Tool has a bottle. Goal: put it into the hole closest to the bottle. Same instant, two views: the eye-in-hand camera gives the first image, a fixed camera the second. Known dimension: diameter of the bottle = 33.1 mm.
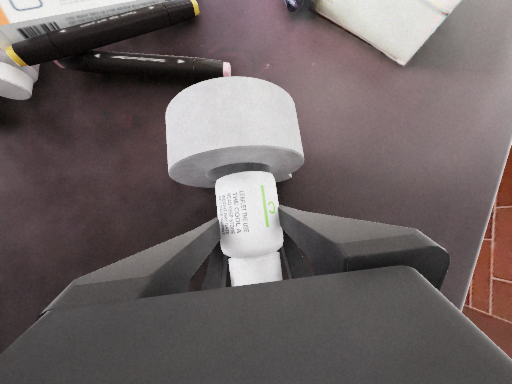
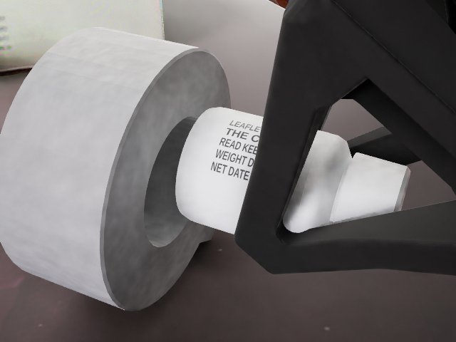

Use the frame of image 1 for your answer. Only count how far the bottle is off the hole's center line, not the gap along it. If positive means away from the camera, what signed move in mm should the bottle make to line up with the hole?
+6.9 mm

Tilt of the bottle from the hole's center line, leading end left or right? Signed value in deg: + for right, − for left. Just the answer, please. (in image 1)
-0.1
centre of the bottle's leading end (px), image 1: [244, 178]
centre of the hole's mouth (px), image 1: [239, 173]
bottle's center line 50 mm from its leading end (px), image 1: [255, 271]
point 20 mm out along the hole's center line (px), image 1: [242, 206]
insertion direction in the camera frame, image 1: [-0.13, -0.98, 0.17]
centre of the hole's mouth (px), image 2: [178, 182]
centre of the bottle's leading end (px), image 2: [199, 161]
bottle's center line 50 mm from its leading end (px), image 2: [374, 210]
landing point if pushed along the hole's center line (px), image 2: [183, 157]
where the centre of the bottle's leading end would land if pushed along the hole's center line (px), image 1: [243, 169]
